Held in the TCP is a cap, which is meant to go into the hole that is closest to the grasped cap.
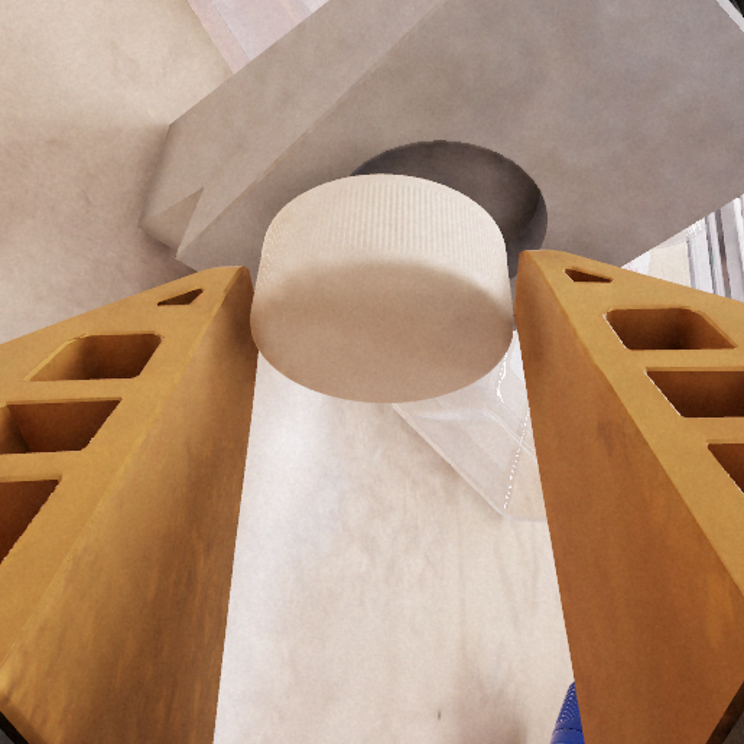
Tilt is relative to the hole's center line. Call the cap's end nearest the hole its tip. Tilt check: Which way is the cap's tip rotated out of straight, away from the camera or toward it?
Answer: The tip is rotated 4° toward the camera.
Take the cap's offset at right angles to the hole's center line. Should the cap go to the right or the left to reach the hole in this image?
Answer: The right
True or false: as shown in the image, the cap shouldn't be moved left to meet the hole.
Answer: True
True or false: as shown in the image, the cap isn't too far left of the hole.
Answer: False
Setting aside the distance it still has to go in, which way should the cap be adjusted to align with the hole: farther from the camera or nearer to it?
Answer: Farther
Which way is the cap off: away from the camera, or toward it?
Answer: toward
